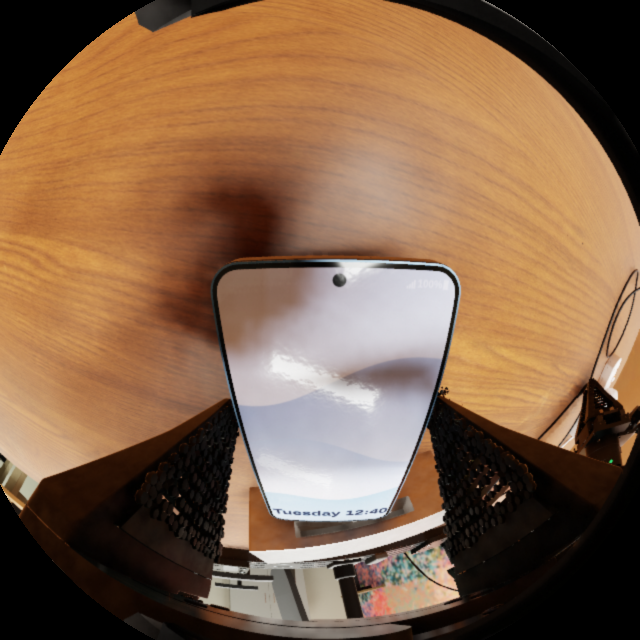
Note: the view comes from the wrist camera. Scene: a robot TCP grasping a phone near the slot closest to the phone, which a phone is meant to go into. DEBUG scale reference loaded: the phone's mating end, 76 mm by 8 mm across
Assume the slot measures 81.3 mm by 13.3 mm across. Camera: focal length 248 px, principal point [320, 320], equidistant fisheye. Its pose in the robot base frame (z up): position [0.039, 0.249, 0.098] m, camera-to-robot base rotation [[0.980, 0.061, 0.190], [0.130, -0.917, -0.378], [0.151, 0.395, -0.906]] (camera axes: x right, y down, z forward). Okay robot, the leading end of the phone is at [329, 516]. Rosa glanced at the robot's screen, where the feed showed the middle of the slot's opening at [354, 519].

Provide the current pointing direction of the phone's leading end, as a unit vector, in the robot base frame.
[0.13, -0.99, 0.03]

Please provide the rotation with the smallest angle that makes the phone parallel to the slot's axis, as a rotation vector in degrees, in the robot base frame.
[2, 0, 6]

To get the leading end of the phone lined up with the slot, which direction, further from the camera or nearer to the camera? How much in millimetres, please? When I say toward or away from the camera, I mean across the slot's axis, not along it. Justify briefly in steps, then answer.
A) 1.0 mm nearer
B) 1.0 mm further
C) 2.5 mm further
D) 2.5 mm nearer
Leading end at [329, 516], slot at [354, 519]
Gap along the axis ≈ 4.4 mm
Pushed straight in, it lands at [329, 518]
Its miss has a component of 3.2 px further from the camera
Scale that way ≈ 1.26 px/mm
Offset = 3.2 / 1.26 = 2.5 mm
Final answer: D

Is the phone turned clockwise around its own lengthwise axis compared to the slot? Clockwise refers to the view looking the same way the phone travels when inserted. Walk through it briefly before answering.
Across its leading end, its midline runs from [278, 514] to [379, 514]
Matched to the slot, that would run from [278, 521] to [377, 507]
So it's rolled about 9° clockwise
Final answer: yes

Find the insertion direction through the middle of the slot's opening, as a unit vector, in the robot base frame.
[0.23, -0.97, 0.00]

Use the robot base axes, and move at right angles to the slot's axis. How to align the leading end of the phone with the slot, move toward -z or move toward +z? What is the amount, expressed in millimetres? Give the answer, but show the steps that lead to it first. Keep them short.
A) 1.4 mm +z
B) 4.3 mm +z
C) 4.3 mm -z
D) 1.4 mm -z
Move to the right ≈ 16.7 mm, along [0.97, 0.23, 0.11]
Move further from the camera ≈ -2.5 mm, along [0.10, 0.02, -0.99]
z: 16.7 × 0.11 + -2.5 × -0.99 = 4.3 mm
Final answer: B

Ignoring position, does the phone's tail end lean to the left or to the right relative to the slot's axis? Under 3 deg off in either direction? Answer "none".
right

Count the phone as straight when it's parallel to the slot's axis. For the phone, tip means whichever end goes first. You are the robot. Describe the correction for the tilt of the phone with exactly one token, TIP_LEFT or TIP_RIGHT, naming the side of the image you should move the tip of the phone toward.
TIP_RIGHT

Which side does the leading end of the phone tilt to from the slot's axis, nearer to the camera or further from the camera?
nearer

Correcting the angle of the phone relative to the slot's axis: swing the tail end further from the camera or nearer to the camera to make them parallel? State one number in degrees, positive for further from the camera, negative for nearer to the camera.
-2

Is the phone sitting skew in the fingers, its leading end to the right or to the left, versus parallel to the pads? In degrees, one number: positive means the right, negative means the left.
0

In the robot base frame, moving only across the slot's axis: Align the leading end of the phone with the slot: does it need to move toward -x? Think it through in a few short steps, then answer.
Move to the right ≈ 16.7 mm, along [0.97, 0.23, 0.11]
Move further from the camera ≈ -2.5 mm, along [0.10, 0.02, -0.99]
x: 16.7 × 0.97 + -2.5 × 0.1 = 15.9 mm
Final answer: no
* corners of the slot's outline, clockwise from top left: [293, 521], [408, 495], [414, 510], [295, 537]
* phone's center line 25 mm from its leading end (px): [330, 501]
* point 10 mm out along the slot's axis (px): [355, 514]
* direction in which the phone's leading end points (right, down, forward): [0.00, 0.93, 0.37]
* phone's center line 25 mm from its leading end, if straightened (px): [326, 503]
